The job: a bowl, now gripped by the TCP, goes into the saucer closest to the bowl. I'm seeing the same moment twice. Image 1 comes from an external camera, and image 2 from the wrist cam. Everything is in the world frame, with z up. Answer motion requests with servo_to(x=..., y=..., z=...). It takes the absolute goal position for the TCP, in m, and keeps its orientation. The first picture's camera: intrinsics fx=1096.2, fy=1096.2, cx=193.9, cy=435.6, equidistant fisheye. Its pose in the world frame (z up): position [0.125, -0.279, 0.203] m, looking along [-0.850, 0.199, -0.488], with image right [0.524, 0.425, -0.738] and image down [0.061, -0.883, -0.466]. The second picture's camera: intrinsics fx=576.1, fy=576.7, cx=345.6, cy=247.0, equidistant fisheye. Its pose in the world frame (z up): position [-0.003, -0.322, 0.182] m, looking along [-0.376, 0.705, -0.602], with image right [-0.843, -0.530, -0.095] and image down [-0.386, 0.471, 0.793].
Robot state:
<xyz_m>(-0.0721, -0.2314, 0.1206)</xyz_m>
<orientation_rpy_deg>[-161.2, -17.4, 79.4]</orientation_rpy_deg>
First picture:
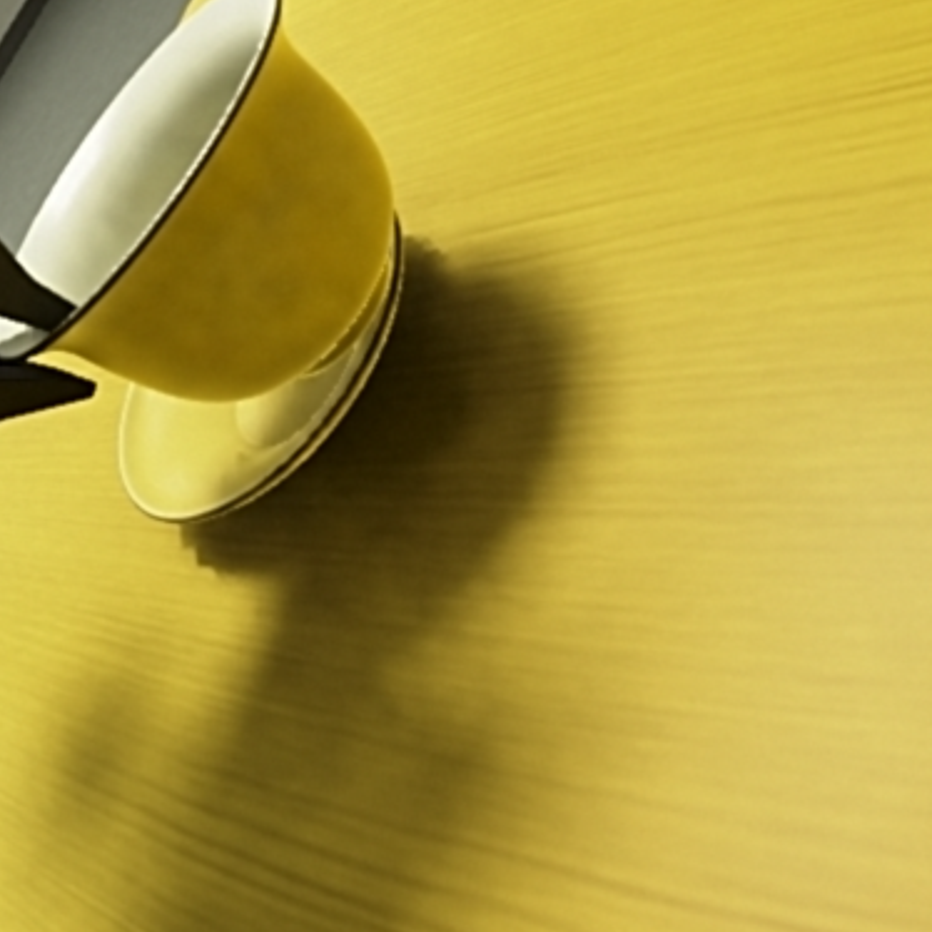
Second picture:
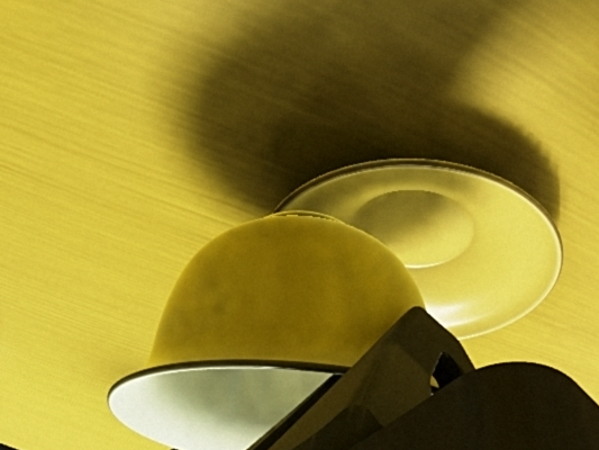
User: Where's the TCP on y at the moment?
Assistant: -0.2314 m

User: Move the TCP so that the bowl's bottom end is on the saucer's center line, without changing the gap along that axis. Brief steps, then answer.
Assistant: Now at (-0.0721, -0.2314, 0.1206)
Move by (-0.0364, -0.0042, 0.0000)
x: -0.0721 - 0.0364 = -0.1085
y: -0.2314 - 0.0042 = -0.2356
z: 0.1206 + 0.0000 = 0.1206
Final answer: servo_to(x=-0.1085, y=-0.2356, z=0.1206)
